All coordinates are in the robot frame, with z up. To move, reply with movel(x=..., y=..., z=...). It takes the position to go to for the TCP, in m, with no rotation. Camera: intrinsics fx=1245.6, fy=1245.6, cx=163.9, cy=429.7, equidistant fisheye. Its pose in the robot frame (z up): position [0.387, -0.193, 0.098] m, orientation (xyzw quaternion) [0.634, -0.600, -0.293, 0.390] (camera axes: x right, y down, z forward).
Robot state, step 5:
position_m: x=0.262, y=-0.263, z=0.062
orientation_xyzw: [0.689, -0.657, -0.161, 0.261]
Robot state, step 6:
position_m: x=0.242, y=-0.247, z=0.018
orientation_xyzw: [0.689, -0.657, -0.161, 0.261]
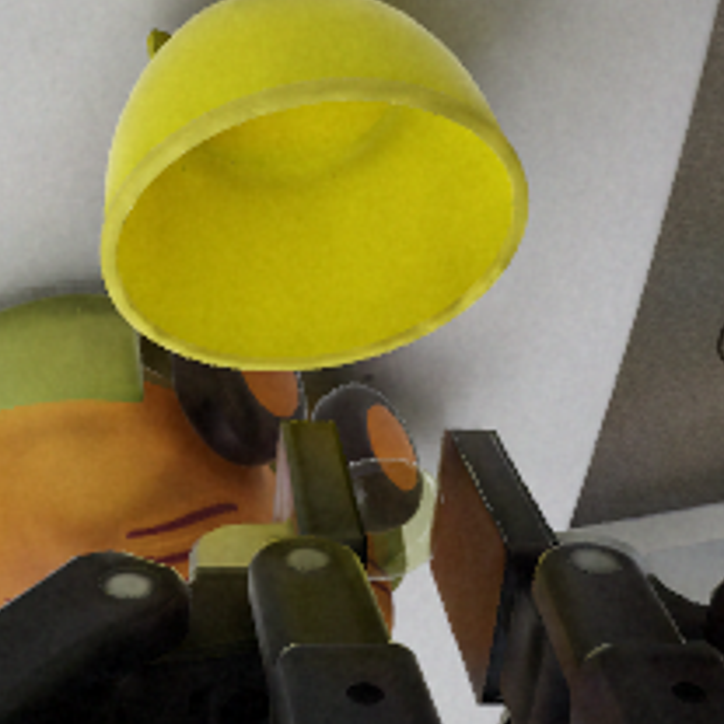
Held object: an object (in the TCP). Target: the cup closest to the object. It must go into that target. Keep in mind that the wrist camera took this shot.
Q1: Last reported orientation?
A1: [0.689, -0.657, -0.161, 0.261]

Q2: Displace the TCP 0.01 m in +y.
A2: movel(x=0.242, y=-0.237, z=0.018)

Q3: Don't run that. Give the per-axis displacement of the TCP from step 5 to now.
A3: x=-0.020, y=0.016, z=-0.044

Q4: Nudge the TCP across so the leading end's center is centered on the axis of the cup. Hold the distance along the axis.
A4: movel(x=0.266, y=-0.238, z=0.018)
